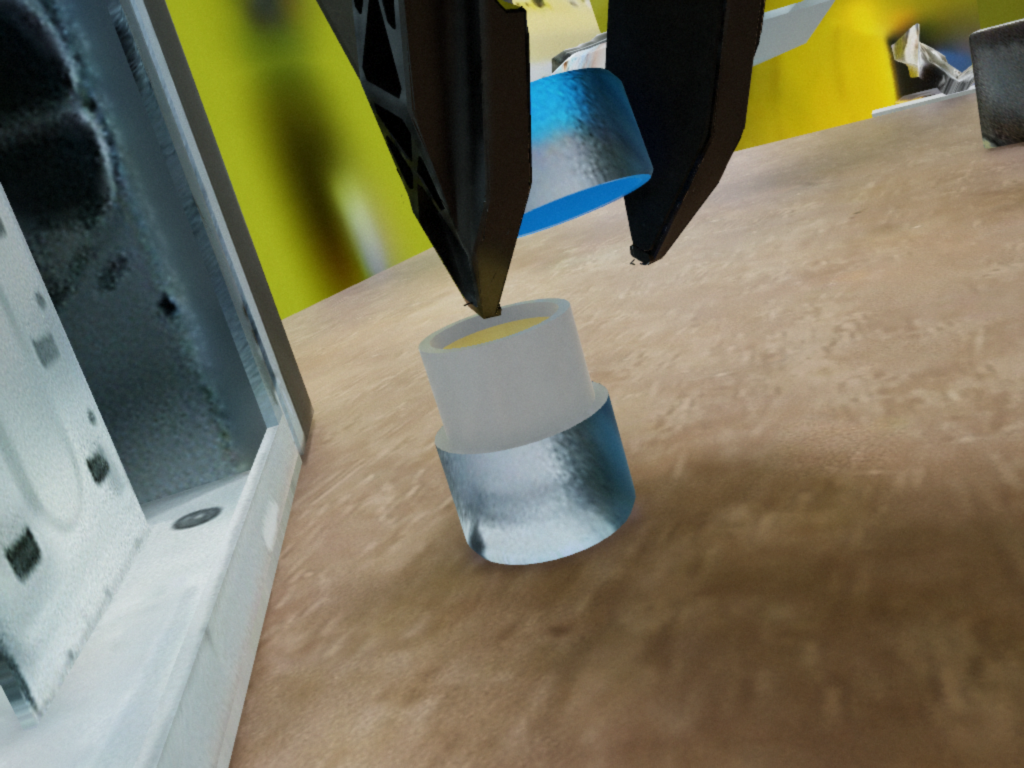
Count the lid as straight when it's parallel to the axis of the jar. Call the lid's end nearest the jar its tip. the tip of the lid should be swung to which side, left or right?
left

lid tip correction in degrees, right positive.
-4

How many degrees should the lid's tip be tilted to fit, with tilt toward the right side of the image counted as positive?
-4°

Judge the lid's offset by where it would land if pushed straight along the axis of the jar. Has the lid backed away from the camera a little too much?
Yes

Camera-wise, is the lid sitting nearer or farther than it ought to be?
farther

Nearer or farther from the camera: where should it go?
nearer

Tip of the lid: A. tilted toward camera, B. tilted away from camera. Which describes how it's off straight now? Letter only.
A

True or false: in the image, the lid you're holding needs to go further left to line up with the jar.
True
